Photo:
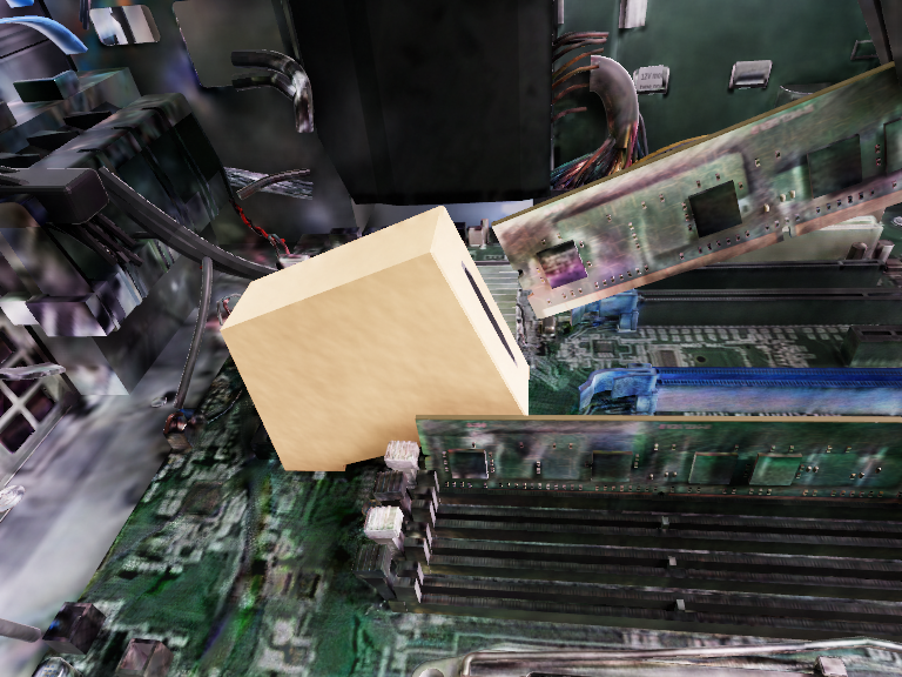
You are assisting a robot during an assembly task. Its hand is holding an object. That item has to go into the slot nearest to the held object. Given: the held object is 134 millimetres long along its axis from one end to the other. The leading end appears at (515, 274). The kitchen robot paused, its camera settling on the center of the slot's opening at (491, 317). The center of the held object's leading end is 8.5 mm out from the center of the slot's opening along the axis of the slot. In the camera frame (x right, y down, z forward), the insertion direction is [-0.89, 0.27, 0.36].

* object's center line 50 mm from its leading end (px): (723, 198)
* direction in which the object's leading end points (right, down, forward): [-0.89, 0.30, 0.34]
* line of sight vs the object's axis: 78 degrees
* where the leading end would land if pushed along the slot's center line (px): (485, 284)

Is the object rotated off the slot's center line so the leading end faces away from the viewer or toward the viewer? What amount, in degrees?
toward, 1 degree

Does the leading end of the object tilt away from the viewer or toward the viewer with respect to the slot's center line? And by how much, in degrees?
toward, 1 degree

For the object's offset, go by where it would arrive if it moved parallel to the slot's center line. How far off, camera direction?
3.9 mm too far from the camera.

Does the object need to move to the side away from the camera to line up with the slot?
No

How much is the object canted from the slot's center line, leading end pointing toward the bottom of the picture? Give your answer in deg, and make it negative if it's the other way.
1

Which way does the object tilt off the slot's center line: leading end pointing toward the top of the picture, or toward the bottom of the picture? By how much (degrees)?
down, 1 degree

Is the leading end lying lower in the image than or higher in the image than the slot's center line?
higher
